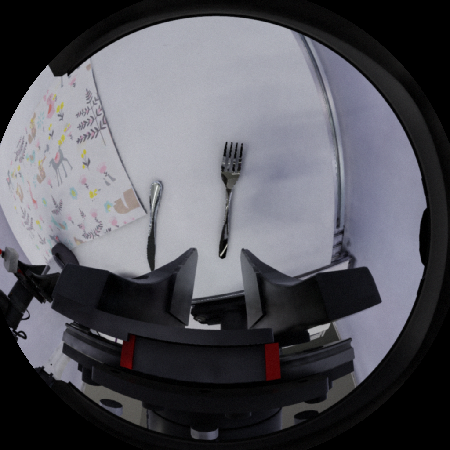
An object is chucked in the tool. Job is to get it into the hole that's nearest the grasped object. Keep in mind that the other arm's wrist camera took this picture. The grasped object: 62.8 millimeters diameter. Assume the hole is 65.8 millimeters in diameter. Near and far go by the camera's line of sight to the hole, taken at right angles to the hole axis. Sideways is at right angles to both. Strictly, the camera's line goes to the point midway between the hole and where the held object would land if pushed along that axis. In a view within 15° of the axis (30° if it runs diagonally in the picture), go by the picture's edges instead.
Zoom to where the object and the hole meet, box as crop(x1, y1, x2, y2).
crop(10, 200, 110, 300)
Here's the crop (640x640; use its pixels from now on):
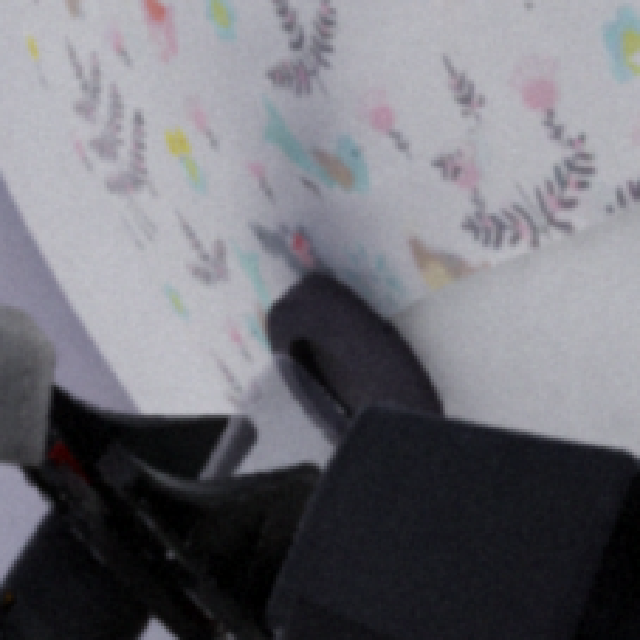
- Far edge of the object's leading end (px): [310, 418]
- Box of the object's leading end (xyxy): [274, 351, 368, 460]
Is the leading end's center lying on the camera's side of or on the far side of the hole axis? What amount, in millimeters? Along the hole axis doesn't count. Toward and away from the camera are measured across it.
Can't tell exactly from this view: probably between 5.0 mm to the camera's side and 10.0 mm to the far side. I'd look again from closer, or from another side.
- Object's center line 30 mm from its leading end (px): [281, 455]
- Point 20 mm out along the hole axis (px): [312, 428]
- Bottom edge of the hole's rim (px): [386, 455]
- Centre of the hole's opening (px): [337, 399]
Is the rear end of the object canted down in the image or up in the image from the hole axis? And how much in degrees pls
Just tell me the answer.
Down, 2°
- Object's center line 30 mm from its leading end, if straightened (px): [281, 452]
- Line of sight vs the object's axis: 77°
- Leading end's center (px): [320, 407]
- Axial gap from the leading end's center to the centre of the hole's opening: 7.1 mm
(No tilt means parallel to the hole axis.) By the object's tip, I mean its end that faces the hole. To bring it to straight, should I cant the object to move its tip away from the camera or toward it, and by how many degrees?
Tip away from the camera, 7°
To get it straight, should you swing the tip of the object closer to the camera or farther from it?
farther
